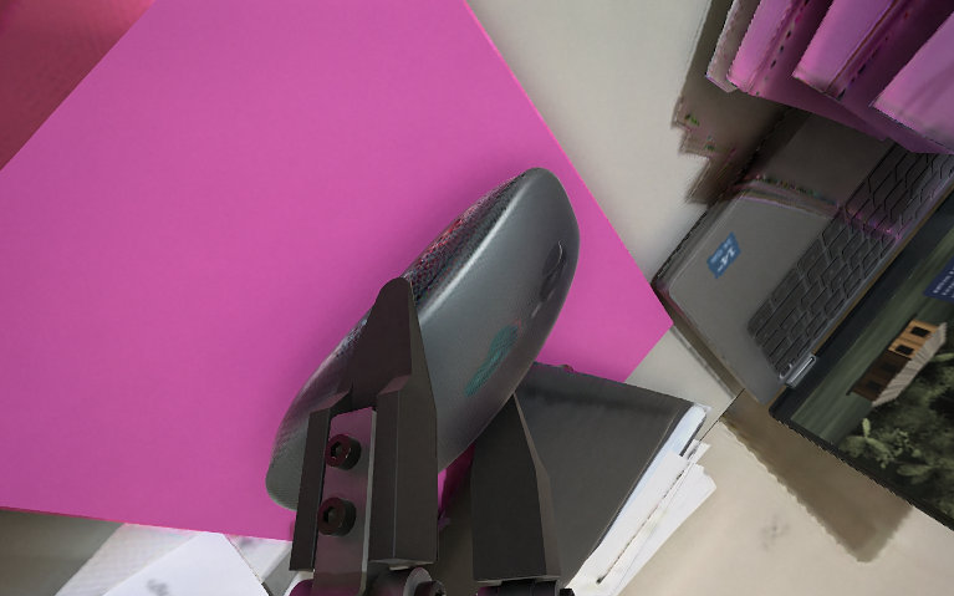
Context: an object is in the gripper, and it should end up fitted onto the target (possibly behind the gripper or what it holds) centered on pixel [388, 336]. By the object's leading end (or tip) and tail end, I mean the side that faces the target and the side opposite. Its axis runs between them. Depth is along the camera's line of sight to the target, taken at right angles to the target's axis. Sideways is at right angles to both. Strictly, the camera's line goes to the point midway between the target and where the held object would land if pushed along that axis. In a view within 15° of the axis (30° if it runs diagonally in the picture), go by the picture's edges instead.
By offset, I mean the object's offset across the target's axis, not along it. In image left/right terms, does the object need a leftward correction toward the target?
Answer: Yes
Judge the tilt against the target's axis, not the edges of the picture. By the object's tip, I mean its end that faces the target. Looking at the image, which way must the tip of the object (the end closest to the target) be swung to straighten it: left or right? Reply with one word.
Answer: right
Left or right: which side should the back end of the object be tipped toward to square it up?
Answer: Left
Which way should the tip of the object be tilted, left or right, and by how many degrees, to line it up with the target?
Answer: Right, 4.3 degrees
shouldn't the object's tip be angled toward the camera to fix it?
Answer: no
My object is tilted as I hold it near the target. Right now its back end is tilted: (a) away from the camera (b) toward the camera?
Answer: a
